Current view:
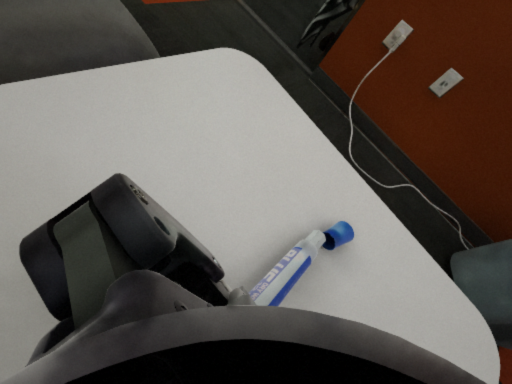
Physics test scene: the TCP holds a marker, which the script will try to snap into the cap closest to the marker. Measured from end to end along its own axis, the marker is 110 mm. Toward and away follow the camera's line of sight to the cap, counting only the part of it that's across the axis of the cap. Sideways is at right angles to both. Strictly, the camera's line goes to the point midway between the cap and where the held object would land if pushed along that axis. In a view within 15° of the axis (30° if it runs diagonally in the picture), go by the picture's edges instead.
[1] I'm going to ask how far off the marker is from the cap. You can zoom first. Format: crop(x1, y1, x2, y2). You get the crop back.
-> crop(250, 180, 350, 280)
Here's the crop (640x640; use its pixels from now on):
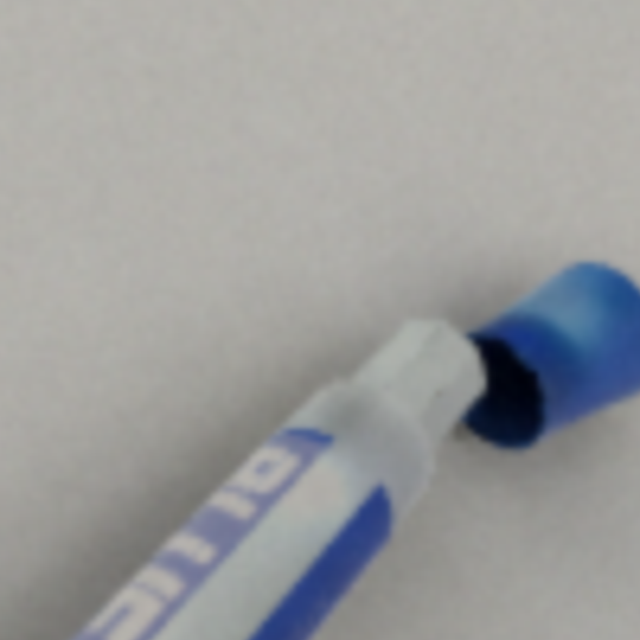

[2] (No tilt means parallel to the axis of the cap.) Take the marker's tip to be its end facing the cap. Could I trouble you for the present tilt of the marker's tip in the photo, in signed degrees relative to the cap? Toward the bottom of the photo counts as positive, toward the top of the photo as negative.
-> -12°

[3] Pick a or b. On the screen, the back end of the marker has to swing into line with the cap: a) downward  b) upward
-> b

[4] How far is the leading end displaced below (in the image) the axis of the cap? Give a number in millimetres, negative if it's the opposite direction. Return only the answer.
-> -6

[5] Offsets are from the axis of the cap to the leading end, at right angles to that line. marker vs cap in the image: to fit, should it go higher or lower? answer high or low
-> low

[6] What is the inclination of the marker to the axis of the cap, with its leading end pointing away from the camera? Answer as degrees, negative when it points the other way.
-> +9

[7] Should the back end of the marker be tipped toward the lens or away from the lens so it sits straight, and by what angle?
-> Away from the lens, 9°
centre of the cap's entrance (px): (494, 391)
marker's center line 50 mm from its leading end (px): (234, 595)
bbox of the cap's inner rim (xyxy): [449, 337, 542, 445]
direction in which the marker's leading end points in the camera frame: [0.59, -0.35, 0.73]
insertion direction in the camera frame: [0.78, -0.25, 0.57]
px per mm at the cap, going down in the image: 8.3
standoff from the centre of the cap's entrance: 8 mm
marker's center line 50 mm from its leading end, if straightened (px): (135, 527)
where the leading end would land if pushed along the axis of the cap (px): (475, 344)
